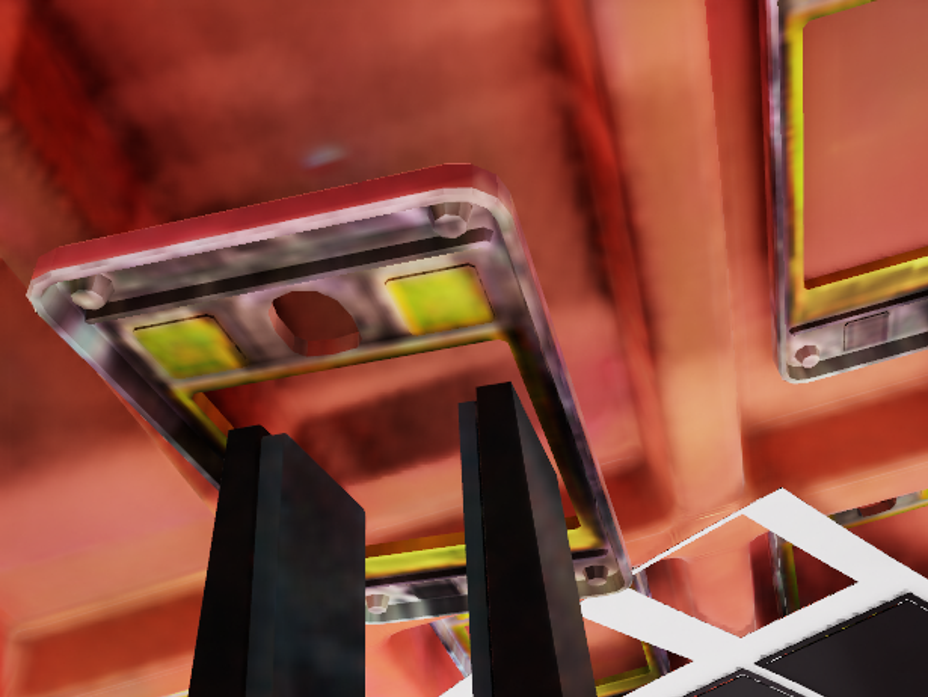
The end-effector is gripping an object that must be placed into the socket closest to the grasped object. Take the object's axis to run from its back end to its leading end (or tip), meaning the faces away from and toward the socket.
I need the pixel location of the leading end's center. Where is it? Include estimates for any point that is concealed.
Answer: [403, 447]
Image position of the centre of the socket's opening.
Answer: [422, 345]
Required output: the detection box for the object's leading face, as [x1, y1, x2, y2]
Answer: [15, 142, 633, 601]
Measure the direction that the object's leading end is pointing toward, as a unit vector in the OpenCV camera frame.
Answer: [-0.03, -0.81, 0.59]
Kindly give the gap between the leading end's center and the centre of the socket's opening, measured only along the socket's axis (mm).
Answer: 16.0 mm
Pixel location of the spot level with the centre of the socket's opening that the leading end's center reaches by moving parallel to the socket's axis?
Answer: [393, 360]
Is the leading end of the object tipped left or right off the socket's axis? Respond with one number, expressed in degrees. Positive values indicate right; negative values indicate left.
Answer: 6.9
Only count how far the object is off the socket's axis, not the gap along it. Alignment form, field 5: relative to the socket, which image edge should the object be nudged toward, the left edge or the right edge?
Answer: Right edge
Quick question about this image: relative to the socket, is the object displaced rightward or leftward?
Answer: It's displaced leftward.
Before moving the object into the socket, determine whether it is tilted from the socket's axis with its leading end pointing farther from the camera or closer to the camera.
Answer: closer
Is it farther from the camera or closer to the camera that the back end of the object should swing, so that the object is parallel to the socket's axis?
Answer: closer
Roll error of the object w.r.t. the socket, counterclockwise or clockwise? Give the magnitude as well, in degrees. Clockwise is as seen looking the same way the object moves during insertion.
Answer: counterclockwise, 0.5 degrees
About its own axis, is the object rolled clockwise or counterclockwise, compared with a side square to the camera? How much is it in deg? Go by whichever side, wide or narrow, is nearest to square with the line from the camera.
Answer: counterclockwise, 19.0 degrees
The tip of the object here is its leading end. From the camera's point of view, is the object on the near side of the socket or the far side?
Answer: The far side.
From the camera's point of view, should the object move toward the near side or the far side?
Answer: Toward the near side.
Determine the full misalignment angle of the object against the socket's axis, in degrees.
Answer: 10.3 degrees
